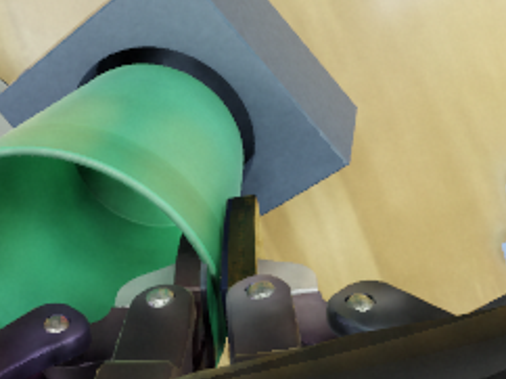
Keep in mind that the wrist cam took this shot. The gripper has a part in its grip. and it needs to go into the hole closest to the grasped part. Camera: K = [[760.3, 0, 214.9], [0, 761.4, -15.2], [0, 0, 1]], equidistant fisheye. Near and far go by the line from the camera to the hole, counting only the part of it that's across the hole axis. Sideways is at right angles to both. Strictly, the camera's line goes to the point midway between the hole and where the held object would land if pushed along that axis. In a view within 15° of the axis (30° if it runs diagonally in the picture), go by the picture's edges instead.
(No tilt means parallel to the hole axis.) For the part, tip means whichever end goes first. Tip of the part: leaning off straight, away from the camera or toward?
Away
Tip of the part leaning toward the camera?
No
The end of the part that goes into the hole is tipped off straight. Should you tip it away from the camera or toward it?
toward
